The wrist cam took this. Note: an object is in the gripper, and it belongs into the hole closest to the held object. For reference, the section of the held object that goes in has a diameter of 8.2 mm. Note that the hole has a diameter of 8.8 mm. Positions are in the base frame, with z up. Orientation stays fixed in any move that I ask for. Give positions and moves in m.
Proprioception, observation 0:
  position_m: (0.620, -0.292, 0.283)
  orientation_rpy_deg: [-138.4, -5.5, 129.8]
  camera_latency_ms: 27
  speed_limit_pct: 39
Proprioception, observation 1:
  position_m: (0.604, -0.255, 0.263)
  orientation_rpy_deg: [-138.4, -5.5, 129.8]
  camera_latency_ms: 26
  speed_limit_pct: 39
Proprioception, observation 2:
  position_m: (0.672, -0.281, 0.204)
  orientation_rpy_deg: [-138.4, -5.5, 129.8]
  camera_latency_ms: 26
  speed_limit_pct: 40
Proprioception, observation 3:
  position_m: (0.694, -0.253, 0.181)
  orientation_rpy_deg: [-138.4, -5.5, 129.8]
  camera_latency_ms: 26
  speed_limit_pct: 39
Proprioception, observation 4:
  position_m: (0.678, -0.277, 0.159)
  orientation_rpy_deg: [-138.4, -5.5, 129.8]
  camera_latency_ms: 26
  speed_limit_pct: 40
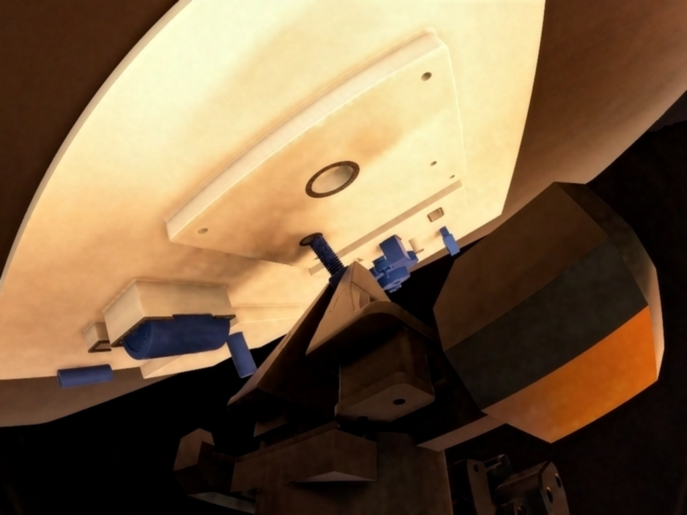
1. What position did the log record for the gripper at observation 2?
(0.672, -0.281, 0.204)
